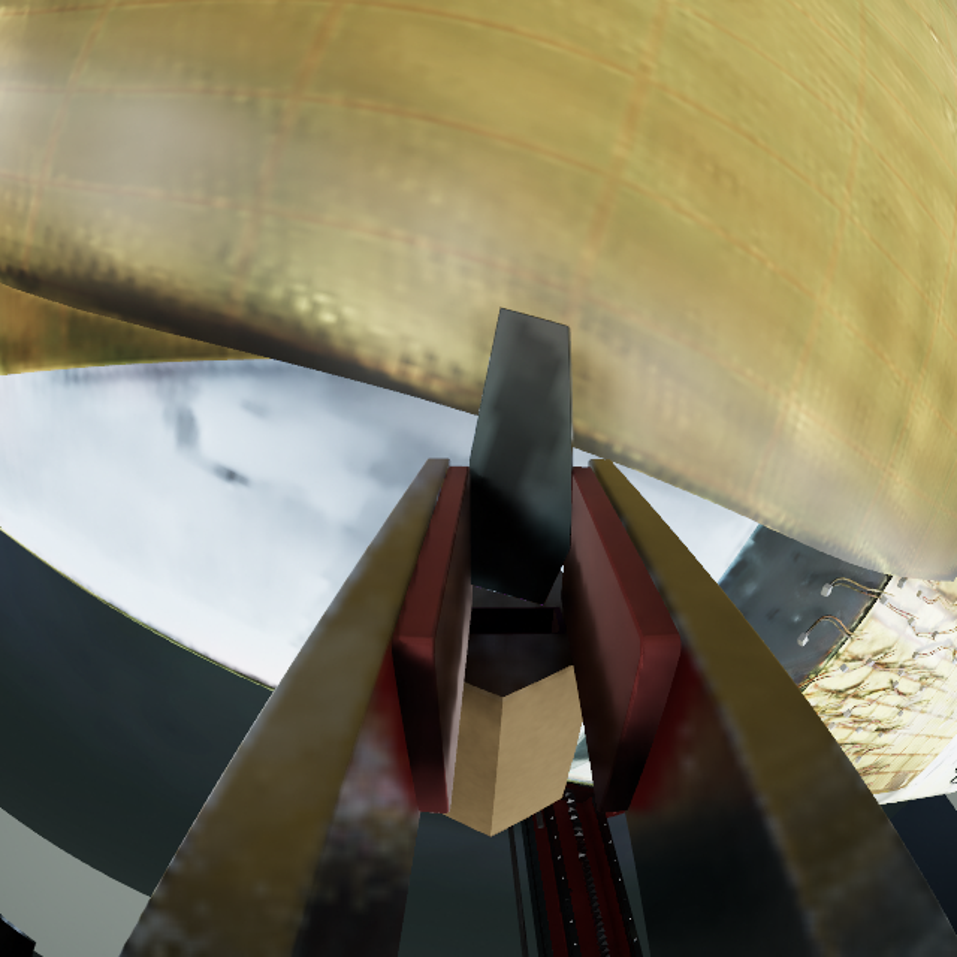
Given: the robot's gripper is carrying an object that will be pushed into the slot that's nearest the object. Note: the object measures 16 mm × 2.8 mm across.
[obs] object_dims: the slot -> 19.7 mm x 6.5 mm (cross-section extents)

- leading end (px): (516, 599)
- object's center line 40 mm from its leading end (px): (528, 333)
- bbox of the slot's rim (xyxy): [433, 608, 560, 632]
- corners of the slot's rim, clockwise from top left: (436, 608), (554, 608), (560, 632), (433, 632)
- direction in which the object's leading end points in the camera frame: [-0.03, 0.99, 0.15]
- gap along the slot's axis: 5 mm
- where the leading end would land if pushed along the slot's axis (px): (514, 622)
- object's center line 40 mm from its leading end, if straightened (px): (532, 330)
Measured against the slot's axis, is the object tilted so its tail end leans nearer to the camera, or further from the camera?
further
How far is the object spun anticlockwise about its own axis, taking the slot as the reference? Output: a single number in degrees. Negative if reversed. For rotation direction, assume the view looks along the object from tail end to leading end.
-18
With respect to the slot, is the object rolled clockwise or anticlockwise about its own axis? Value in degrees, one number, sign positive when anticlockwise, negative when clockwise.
-18
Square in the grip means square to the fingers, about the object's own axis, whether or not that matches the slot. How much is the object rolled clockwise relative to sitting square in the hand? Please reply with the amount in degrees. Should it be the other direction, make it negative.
+14
